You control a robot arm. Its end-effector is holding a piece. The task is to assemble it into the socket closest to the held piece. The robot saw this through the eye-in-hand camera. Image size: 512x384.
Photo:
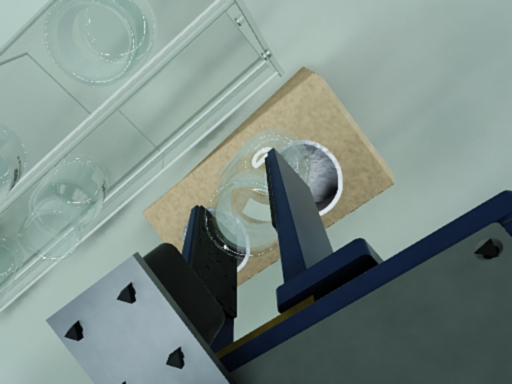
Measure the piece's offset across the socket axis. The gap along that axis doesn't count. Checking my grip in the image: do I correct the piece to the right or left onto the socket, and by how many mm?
Right, 15 mm
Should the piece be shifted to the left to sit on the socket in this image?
No
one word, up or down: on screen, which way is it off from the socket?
up
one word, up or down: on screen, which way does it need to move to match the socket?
down
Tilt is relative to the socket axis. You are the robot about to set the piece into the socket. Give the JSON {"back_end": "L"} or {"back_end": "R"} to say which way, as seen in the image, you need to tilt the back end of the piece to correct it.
{"back_end": "L"}
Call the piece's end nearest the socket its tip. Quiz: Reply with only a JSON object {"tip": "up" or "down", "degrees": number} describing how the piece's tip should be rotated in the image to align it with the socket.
{"tip": "down", "degrees": 7}
